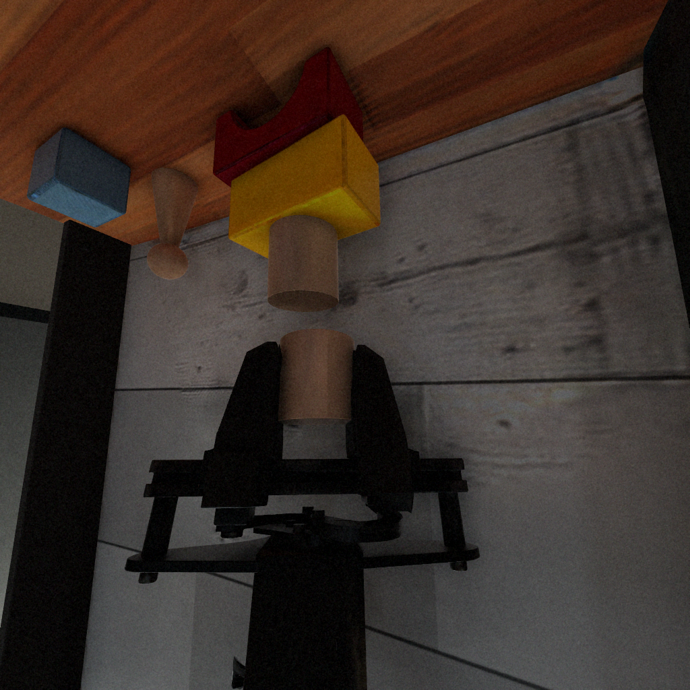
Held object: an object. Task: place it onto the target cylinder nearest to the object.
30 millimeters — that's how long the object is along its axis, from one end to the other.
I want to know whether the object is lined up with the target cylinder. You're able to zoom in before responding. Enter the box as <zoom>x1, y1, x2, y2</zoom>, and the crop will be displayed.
<zoom>220, 250, 450, 480</zoom>
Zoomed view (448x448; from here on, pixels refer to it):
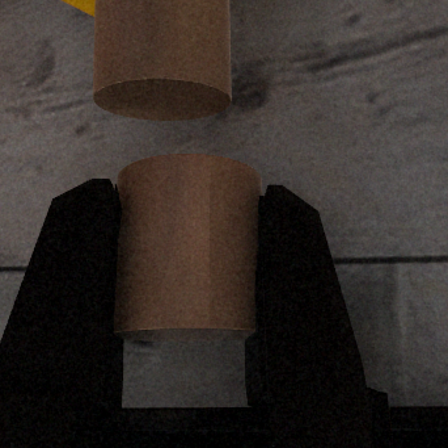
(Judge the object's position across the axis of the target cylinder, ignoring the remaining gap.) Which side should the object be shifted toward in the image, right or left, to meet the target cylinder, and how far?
Left, 5.7 mm
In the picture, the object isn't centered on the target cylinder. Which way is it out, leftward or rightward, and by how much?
Rightward, 5.7 mm
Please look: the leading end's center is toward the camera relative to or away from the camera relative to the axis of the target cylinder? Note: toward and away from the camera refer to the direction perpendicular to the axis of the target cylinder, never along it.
Toward
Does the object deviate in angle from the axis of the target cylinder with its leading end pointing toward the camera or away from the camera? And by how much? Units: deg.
10° away
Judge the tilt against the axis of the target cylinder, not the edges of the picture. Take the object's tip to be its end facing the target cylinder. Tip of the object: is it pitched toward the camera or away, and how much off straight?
Away, 10°
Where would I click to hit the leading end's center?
[190, 180]
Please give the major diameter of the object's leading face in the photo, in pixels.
145
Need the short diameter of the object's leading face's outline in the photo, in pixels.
49
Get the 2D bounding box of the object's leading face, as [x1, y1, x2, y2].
[117, 152, 261, 202]
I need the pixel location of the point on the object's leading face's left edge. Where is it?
[117, 178]
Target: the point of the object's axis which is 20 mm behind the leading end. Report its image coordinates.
[188, 279]
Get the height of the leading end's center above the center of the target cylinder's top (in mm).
16.7
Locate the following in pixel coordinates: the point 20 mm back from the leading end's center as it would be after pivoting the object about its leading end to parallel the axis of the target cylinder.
[189, 281]
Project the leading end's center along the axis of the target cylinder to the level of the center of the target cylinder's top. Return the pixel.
[190, 100]
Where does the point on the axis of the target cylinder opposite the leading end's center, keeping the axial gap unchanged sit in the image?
[162, 182]
